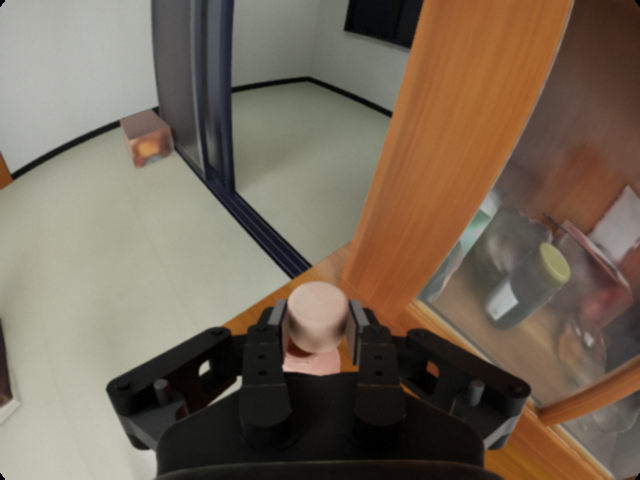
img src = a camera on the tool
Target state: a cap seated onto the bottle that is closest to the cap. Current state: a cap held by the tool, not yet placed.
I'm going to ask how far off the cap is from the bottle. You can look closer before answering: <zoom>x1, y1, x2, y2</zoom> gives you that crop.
<zoom>250, 280, 370, 400</zoom>
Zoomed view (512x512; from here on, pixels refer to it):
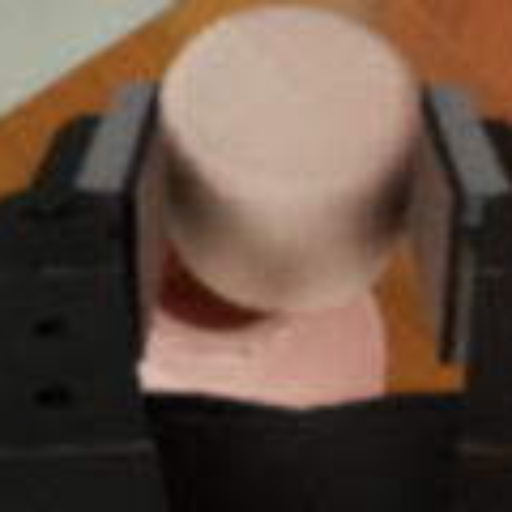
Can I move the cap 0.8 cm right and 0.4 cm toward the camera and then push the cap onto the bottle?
Not yet. That move goes the wrong way. Tilt the cap's rear end 8.5° right and 8.2° toward the camera, pivoting on its leading end. Move the cap 0.8 cm left and 0.4 cm toward the camera. Then guide it straight on.
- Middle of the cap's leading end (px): (287, 211)
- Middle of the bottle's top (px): (218, 248)
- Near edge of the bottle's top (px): (191, 339)
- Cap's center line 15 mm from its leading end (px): (289, 149)
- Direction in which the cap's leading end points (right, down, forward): [-0.03, 0.79, 0.61]
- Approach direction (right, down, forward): [-0.14, 0.67, 0.73]
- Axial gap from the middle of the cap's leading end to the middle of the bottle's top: 1.0 cm
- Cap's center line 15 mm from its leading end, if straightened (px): (302, 166)
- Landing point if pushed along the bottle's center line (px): (278, 238)
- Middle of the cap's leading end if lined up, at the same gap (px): (224, 221)
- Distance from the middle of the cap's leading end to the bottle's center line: 0.9 cm
